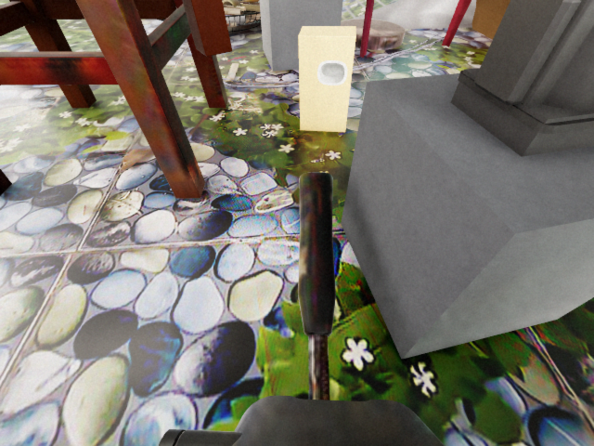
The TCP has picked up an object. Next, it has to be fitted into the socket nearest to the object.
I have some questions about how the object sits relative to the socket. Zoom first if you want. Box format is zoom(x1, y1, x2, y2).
zoom(170, 0, 510, 340)
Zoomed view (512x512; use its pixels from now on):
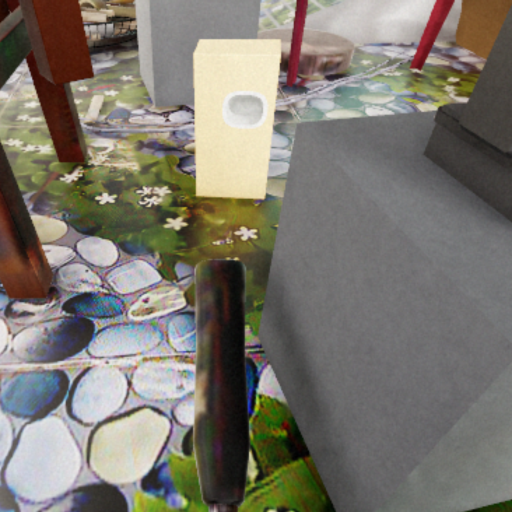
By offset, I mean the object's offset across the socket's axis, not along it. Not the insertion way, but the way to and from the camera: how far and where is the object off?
12.6 mm too far from the camera
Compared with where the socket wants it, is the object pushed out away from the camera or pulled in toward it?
Pushed out
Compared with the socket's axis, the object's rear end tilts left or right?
Right
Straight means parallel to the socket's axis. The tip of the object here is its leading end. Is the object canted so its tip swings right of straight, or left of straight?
Left
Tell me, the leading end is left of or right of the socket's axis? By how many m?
0.0024 m left
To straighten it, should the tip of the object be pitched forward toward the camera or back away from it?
The tip should be pitched back away from the camera.
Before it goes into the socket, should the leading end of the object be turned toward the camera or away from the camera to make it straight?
away
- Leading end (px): [220, 269]
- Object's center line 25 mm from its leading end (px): [220, 305]
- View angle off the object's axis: 52°
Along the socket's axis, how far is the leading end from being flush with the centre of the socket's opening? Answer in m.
Unclear from this far: about 0.1790 to 0.2220 m. A closer look would help.
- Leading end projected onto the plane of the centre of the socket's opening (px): [240, 124]
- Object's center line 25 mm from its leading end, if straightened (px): [216, 298]
